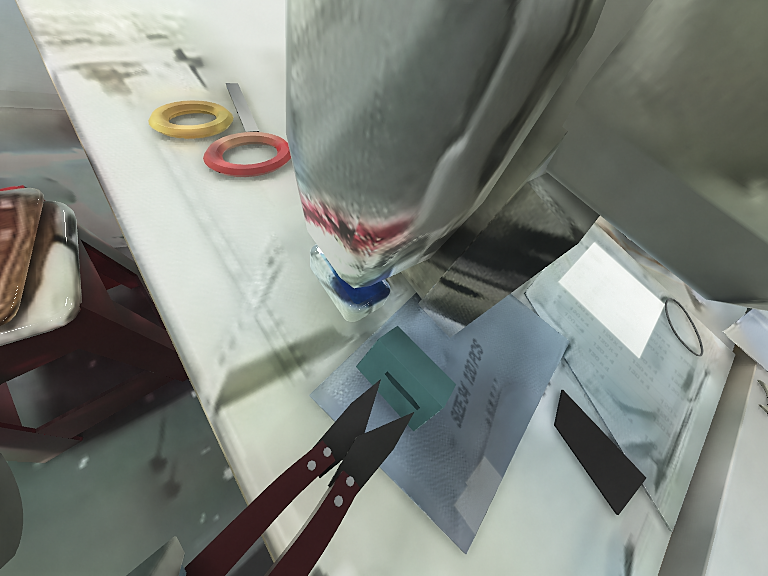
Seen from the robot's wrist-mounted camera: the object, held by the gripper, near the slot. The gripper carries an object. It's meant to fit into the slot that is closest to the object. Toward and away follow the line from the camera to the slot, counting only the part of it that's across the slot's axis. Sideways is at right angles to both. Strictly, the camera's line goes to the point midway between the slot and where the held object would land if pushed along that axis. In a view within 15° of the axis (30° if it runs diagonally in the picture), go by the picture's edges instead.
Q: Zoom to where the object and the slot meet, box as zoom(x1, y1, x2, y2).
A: zoom(200, 306, 470, 576)
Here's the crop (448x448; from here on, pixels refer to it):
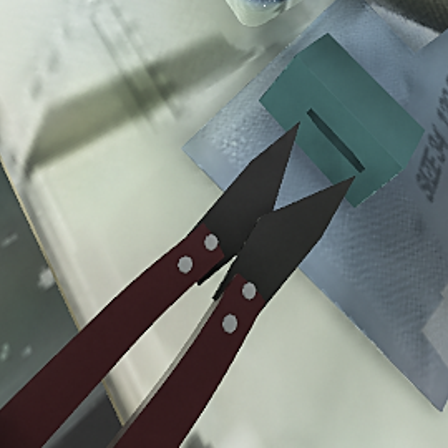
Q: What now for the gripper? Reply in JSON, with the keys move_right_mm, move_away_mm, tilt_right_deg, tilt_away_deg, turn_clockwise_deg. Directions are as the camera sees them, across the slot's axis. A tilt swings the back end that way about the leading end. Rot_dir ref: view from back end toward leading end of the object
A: {"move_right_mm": 0.4, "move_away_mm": 6.9, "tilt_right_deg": 0, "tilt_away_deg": -5, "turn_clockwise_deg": 5}
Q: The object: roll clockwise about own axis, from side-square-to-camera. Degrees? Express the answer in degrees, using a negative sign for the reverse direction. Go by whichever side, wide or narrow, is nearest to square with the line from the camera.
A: 0
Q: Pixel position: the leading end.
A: (326, 148)
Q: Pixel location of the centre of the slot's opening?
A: (335, 140)
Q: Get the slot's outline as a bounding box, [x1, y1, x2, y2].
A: [306, 108, 365, 172]
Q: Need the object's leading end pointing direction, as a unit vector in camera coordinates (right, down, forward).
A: [0.54, -0.27, 0.80]
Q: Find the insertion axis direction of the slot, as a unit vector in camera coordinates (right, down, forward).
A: [0.50, -0.20, 0.84]
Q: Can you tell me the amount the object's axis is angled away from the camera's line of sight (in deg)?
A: 49 degrees
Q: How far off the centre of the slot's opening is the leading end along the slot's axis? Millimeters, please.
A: 13 mm
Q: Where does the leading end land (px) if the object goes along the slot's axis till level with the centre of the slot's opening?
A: (344, 126)
